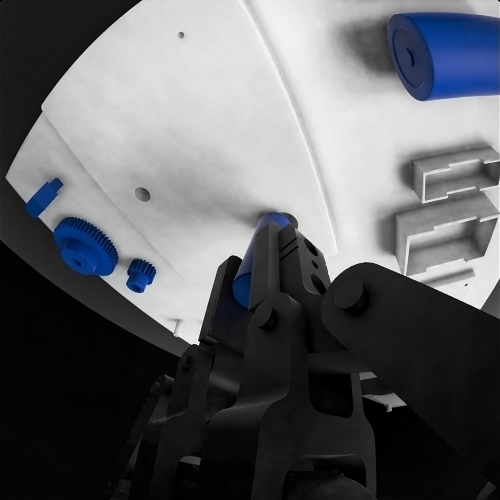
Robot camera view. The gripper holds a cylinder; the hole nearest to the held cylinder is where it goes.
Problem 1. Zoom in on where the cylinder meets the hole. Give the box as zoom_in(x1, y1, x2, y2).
zoom_in(220, 170, 320, 270)
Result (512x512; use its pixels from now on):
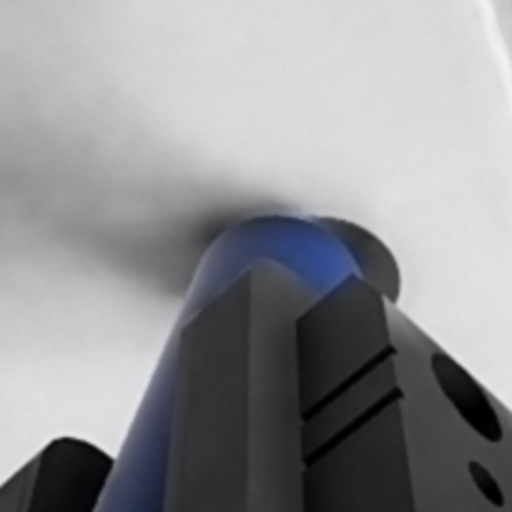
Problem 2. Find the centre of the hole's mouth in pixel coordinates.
(312, 284)
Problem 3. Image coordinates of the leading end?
(280, 292)
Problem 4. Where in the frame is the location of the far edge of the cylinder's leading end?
(275, 366)
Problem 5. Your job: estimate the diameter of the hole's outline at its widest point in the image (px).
171
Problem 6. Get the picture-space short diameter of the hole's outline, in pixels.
128
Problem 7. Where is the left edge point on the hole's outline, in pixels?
(226, 280)
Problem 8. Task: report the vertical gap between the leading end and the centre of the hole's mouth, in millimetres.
3.4
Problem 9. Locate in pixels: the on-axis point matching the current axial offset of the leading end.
(312, 307)
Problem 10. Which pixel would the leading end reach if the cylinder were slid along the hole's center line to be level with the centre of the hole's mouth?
(281, 268)
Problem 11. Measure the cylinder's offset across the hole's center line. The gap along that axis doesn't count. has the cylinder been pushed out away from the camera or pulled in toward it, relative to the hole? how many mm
pulled in toward the camera, 1.8 mm
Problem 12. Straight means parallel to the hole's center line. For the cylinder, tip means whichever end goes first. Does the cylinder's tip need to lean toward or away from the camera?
It needs to lean toward the camera.
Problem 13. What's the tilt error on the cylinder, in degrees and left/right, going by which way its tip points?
5° right
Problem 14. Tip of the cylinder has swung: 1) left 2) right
2
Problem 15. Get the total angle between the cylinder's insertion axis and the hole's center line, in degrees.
17
